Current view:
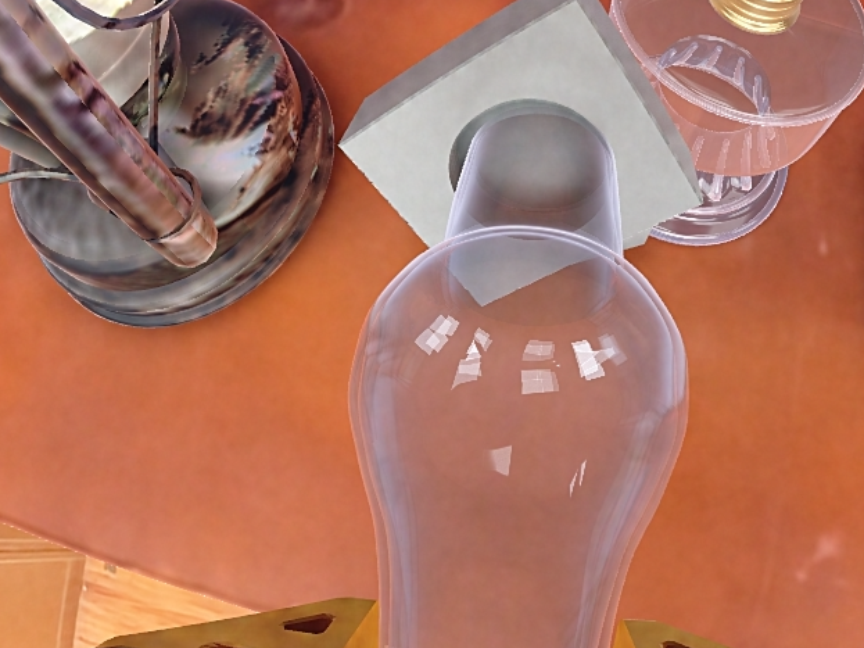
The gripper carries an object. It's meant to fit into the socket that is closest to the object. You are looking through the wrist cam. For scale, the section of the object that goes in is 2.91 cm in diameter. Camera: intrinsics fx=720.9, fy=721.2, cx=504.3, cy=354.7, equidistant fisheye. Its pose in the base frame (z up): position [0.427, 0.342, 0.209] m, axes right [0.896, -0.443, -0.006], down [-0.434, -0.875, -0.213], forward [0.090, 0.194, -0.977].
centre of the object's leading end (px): (541, 163)
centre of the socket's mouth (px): (530, 173)
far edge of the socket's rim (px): (524, 240)
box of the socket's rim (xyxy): [449, 98, 612, 240]
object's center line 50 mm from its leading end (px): (519, 400)
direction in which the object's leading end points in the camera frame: [0.09, -0.85, 0.52]
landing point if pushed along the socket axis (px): (542, 145)
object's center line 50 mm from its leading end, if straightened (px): (525, 347)
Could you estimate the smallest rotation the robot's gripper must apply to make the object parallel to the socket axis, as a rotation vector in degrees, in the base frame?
[-12, 8, 0]
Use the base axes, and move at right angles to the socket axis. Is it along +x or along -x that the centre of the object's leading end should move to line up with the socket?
-x
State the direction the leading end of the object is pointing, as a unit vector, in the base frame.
[0.50, 0.80, -0.32]
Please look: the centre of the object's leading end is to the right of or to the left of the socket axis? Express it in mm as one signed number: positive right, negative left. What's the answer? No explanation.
2
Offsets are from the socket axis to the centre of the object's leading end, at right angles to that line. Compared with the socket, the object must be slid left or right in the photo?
Left
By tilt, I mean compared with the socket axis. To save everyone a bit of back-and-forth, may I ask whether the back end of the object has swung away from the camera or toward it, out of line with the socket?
Away
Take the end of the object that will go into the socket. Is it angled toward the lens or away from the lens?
Toward the lens
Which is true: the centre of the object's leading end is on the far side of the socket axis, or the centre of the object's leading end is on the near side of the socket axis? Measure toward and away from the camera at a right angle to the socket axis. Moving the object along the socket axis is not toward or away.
near side
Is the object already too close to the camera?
Yes
